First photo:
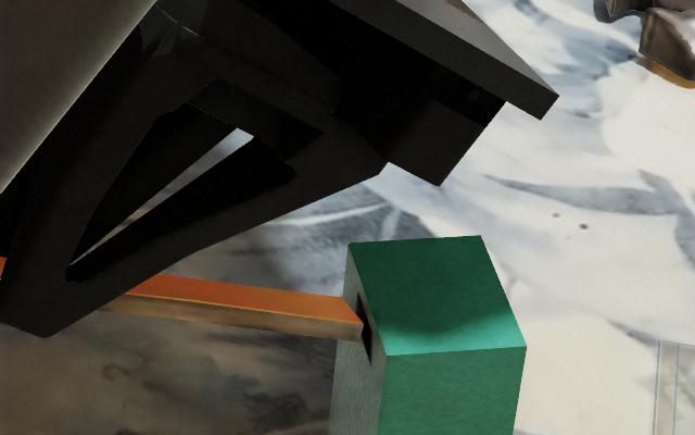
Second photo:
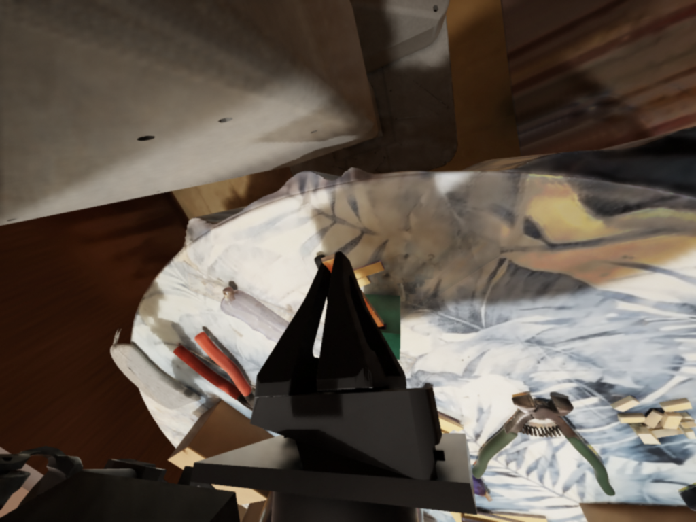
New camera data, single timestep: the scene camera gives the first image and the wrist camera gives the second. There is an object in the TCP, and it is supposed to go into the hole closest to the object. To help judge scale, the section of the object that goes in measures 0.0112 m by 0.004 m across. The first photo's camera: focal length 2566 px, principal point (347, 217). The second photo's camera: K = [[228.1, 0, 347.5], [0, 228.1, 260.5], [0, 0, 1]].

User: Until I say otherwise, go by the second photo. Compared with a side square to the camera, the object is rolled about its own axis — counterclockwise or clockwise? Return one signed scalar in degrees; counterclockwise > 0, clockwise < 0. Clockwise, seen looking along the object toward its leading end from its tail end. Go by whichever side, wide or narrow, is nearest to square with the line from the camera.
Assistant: -33

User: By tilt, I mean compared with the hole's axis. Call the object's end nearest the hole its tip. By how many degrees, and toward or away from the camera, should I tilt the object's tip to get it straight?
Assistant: 23 degrees, toward the camera.

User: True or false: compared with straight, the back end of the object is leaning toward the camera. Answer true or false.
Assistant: true

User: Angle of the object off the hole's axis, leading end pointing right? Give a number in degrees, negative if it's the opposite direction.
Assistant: 18

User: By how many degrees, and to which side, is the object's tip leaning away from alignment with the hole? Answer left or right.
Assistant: 18 degrees, right

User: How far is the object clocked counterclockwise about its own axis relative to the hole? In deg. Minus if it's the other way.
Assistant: 3

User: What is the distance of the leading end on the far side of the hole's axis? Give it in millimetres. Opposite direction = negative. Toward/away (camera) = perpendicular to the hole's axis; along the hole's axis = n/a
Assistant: -2.1

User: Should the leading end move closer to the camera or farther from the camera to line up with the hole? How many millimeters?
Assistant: farther, 2.1 mm
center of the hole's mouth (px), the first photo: (364, 328)
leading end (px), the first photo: (350, 319)
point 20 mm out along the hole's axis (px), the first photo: (273, 334)
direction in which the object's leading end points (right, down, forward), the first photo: [0.76, 0.11, 0.64]
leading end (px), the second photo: (377, 324)
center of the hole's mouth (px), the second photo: (376, 325)
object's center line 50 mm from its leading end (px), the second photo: (355, 296)
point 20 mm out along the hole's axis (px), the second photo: (376, 307)
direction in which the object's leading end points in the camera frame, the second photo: [0.41, 0.61, 0.68]
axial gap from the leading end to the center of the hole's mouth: 3.1 mm
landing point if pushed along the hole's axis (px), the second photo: (377, 327)
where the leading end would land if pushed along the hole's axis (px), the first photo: (364, 318)
